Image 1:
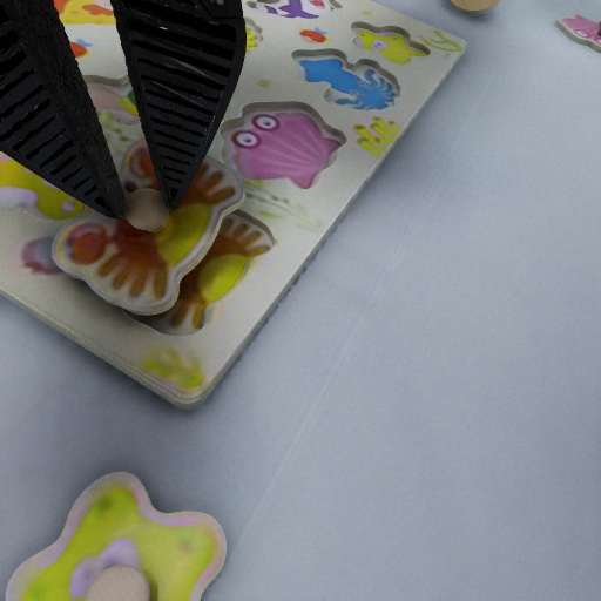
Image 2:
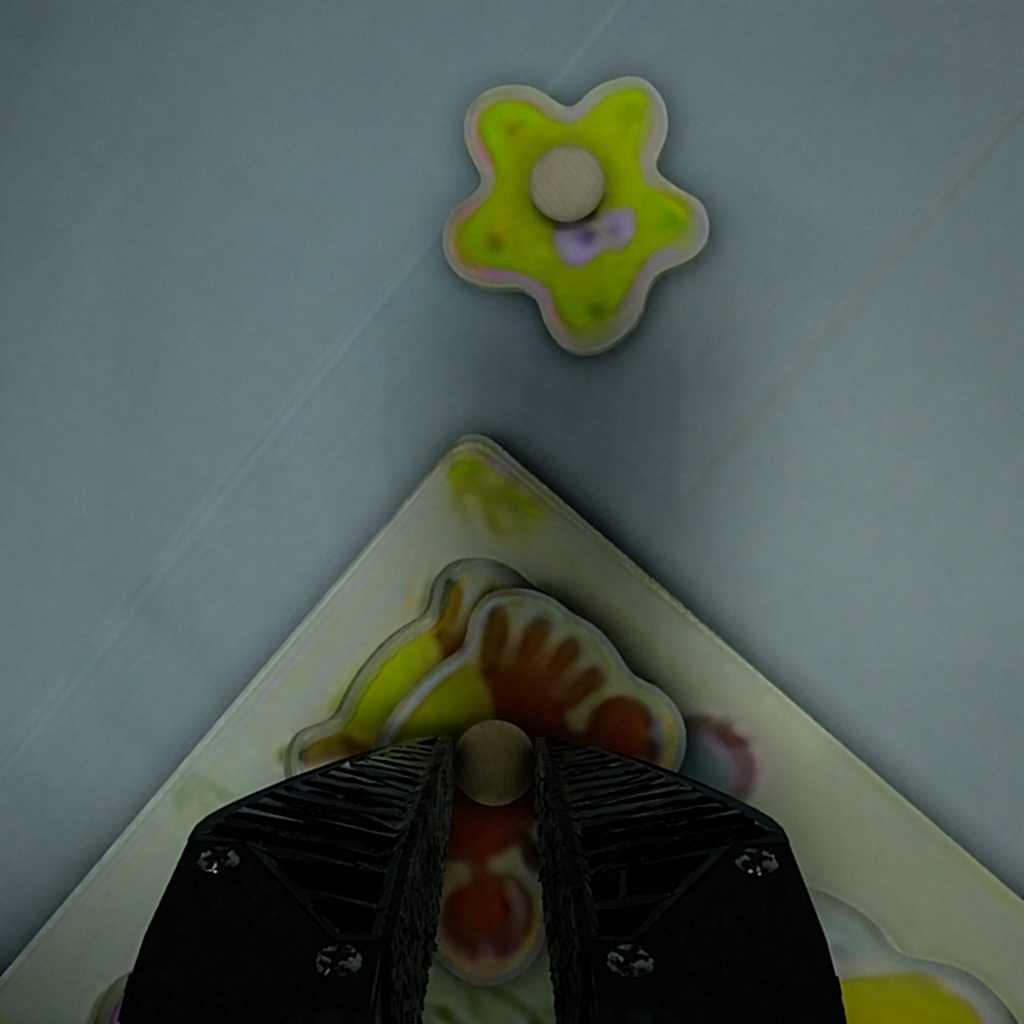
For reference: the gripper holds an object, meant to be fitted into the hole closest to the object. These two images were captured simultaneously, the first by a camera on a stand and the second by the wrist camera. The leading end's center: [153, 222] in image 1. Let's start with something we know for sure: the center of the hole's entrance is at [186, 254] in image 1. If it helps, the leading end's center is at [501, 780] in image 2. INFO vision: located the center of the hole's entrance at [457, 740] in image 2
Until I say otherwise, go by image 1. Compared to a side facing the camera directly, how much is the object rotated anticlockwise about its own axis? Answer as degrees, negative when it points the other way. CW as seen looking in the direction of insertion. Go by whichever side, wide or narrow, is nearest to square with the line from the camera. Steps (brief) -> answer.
Across its leading end, its midline runs from [97, 296] to [202, 158]
Square to the camera, that would run from [66, 264] to [232, 184]
So it's rolled about 30° anticlockwise
Answer: 30
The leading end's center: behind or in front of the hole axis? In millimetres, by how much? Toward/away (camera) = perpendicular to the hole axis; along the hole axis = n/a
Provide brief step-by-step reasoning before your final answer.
Image 1: leading end at [153, 222], hole at [186, 254]
Image 2: leading end at [501, 780], hole at [457, 740]
Let g be the gap along the axis, d the offset away from image 1's camera, and s the offset to the right in image 1
s ≈ -9.7 mm
In image 1 it looks 10.9 mm out along the axis: 0.64 g + 0.77 d + 0.04 s = 10.9
In image 2 it looks 9.6 mm across the axis (down is positive): 0.83 d - 0.56 s = 9.6
Solving: g = 11.6 mm, d = 5.0 mm
Answer: 5.0 mm behind
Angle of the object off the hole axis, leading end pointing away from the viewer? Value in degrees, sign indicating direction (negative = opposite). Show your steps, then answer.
Leading end at [153, 222]
10 mm back along its center line: [144, 206]
If it were straight, that would be at [149, 200]
The difference has a component of 4.9 px toward the viewer
At about 2.31 px/mm, that's 4.9 / 2.31 = 2.1 mm
Its rear end leans asin(2.1 / 10) = 12° that way, so its leading end points away from the viewer
Answer: 12
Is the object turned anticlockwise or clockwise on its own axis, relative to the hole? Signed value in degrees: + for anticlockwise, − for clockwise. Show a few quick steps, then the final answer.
Across its leading end, its midline runs from [97, 296] to [202, 158]
Matched to the hole, that would run from [91, 292] to [207, 160]
So it's rolled about 4° anticlockwise
Answer: 4
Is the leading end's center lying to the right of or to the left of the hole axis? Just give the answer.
left
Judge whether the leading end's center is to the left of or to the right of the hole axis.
left
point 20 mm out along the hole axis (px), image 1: [183, 213]
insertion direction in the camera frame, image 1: [-0.16, 0.55, 0.82]
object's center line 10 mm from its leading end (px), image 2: [501, 777]
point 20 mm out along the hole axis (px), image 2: [432, 758]
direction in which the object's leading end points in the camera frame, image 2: [-0.01, 0.26, 0.96]
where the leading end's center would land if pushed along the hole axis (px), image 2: [512, 768]
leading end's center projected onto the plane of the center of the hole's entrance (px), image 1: [157, 245]
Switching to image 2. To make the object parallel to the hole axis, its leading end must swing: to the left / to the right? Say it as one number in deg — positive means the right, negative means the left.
10
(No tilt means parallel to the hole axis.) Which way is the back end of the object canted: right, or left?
It's canted right.
